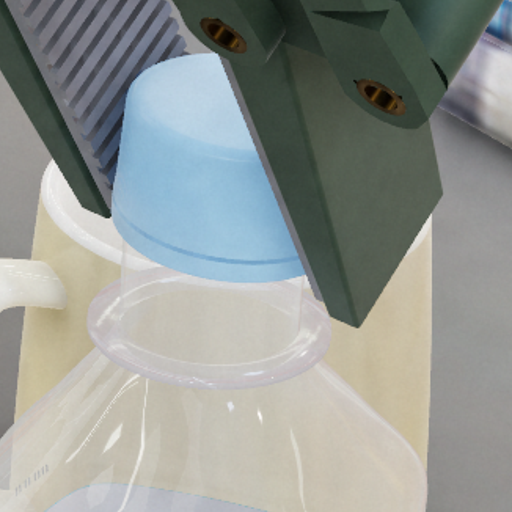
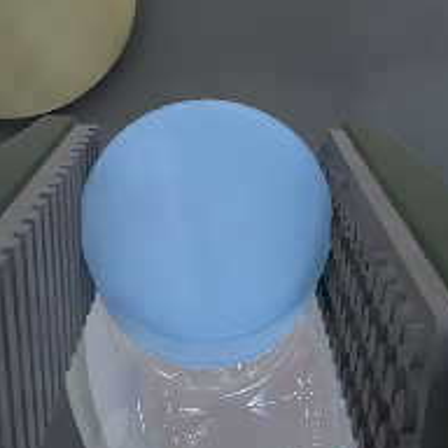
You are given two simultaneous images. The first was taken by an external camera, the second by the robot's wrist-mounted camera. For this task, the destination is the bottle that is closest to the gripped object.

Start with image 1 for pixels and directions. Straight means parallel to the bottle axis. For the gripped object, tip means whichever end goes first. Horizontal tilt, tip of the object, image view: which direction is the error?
Left
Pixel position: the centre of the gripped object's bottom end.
[226, 224]
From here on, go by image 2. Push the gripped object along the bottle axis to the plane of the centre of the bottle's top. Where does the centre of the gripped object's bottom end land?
[212, 286]
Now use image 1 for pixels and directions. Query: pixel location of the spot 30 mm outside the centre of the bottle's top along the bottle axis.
[222, 120]
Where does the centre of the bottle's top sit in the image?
[209, 319]
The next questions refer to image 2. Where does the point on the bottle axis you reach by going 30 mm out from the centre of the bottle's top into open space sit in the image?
[192, 237]
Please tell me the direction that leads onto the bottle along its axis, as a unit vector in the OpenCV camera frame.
[0.10, 0.16, 0.98]
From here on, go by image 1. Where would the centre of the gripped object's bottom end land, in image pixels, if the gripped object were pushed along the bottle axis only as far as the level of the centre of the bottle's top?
[220, 315]
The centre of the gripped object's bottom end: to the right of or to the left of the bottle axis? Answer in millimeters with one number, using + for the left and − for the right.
-1.4
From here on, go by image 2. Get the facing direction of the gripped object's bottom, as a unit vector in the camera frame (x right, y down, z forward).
[0.03, 0.16, 0.99]
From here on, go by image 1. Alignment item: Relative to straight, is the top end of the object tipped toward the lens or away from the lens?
The top end is tipped 2° toward the lens.
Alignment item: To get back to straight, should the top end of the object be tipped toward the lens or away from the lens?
The top end should be tipped 2° away from the lens.
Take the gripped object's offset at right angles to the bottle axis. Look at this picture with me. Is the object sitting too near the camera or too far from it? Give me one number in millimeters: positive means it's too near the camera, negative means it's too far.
-1.3 mm
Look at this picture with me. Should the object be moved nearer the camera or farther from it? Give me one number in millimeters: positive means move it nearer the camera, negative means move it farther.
+1.3 mm
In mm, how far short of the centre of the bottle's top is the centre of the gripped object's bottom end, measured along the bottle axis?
13.9 mm
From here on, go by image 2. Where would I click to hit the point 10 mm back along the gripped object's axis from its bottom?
[205, 238]
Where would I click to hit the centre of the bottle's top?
[209, 297]
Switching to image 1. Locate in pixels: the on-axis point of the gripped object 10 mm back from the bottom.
[235, 160]
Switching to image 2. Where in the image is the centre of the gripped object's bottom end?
[206, 260]
